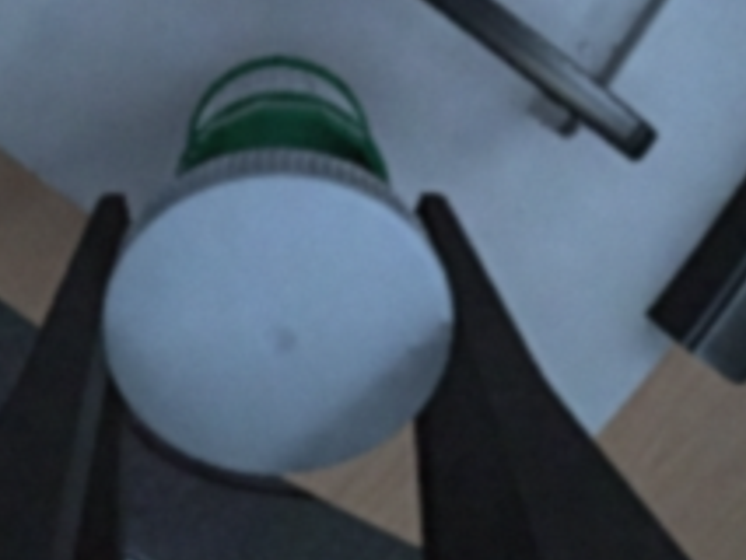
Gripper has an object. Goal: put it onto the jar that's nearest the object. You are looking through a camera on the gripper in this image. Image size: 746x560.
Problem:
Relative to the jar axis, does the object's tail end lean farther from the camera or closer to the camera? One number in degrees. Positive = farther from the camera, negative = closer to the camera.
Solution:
3
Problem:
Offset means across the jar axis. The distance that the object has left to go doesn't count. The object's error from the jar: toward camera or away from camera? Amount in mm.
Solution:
Away from camera, 2.6 mm.
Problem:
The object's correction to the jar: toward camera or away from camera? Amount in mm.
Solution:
Toward camera, 2.6 mm.
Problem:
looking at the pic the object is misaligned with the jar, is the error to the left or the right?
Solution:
to the left
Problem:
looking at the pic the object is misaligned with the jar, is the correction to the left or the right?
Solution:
to the right
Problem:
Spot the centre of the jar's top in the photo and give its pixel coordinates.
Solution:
[283, 216]
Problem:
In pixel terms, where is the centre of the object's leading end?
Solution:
[276, 305]
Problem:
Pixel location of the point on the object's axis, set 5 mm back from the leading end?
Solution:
[277, 324]
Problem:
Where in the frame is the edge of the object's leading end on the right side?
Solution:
[439, 294]
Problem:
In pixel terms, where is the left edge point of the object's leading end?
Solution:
[112, 309]
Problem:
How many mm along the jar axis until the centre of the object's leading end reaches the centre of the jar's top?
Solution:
28.2 mm
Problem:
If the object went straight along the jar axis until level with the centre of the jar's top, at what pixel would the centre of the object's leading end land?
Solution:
[274, 232]
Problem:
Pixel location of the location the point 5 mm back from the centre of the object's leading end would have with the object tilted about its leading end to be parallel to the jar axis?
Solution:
[277, 322]
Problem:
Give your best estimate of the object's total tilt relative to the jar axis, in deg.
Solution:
3°
